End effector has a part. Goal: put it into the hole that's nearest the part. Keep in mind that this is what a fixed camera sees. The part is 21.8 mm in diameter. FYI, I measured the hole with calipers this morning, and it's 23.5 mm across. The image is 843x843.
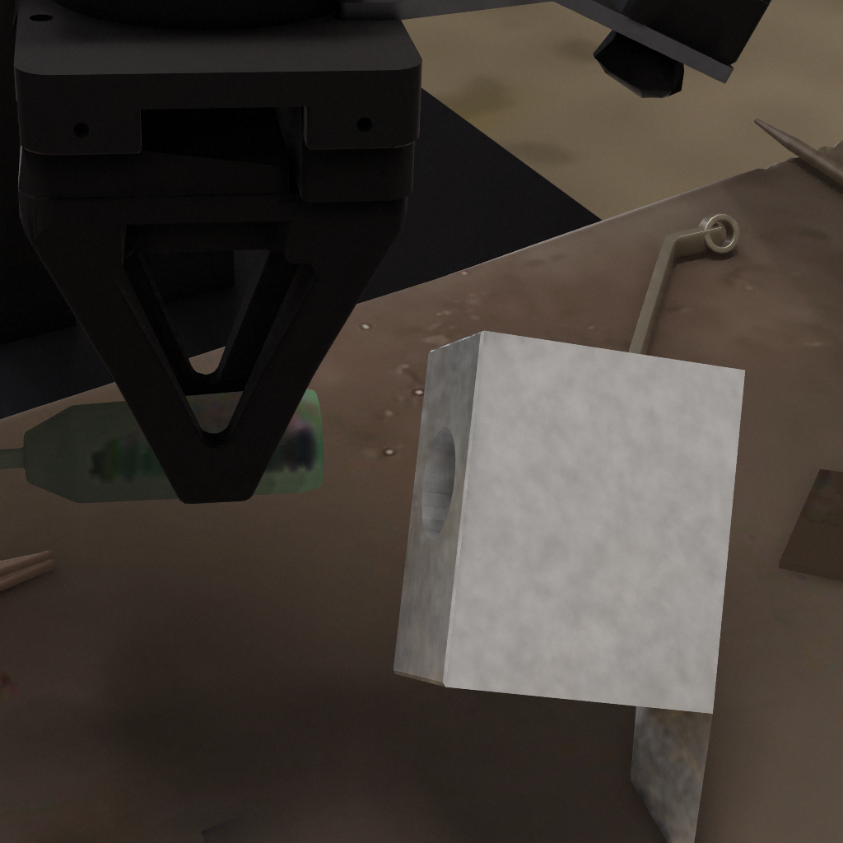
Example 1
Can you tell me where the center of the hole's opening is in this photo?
(438, 483)
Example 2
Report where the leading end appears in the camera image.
(318, 438)
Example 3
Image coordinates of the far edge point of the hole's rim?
(423, 480)
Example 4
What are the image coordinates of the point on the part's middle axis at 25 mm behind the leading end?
(197, 446)
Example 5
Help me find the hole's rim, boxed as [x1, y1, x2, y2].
[421, 426, 455, 539]
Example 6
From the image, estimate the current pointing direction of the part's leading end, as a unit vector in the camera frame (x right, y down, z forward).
[0.99, -0.06, 0.16]
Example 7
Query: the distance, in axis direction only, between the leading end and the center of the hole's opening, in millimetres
25.4
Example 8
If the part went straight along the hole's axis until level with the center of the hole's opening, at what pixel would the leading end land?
(435, 454)
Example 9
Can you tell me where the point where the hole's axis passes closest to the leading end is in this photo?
(319, 467)
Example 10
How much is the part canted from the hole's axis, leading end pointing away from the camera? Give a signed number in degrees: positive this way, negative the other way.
-6
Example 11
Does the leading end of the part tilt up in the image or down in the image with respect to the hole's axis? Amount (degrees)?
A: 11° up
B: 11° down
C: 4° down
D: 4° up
A
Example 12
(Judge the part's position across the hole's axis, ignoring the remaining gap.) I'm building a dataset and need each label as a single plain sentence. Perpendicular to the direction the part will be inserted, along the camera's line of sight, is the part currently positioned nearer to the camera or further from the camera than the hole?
It is positioned further from the camera.
